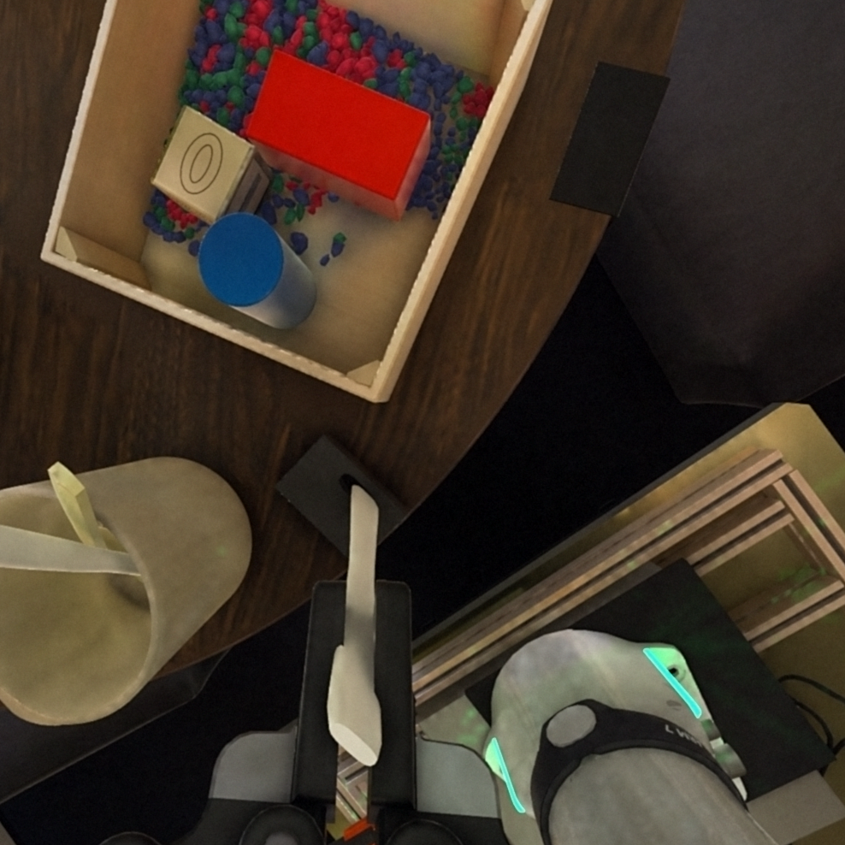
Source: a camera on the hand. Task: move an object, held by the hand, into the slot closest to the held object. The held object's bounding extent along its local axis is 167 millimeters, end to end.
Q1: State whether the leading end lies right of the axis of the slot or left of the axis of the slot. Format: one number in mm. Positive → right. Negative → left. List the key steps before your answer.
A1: Leading end at (365, 495), slot at (356, 492)
Gap along the axis ≈ 1.8 mm
Pushed straight in, it lands at (365, 495)
Its miss has a component of 9.0 px right
Scale that way ≈ 2.28 px/mm
Offset = 9.0 / 2.28 = 3.9 mm
=> 3.9

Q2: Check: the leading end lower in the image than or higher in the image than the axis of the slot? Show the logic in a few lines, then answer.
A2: Leading end at (365, 495), slot at (356, 492)
Gap along the axis ≈ 1.8 mm
Pushed straight in, it lands at (365, 495)
Its miss has a component of 2.9 px down in the image
Scale that way ≈ 2.26 px/mm
Offset = 2.9 / 2.26 = 1.3 mm
=> lower

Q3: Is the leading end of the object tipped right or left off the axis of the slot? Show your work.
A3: Leading end at (365, 495)
50 mm back along its center line: (364, 525)
If it were straight, that would be at (350, 521)
The difference has a component of 13.5 px right
At about 2.9 px/mm, that's 13.5 / 2.9 = 4.7 mm
Its tail end leans asin(4.7 / 50) = 5° that way, so its leading end points left
=> left

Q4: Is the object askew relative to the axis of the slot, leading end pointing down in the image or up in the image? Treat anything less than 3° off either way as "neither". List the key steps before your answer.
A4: Leading end at (365, 495)
50 mm back along its center line: (364, 525)
If it were straight, that would be at (350, 521)
The difference has a component of 3.7 px down in the image
At about 2.84 px/mm, that's 3.7 / 2.84 = 1.3 mm
Its tail end leans asin(1.3 / 50) = 1° that way, so its leading end points up in the image
=> neither

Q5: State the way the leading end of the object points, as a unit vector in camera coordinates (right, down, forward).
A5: [0.07, -0.21, 0.97]
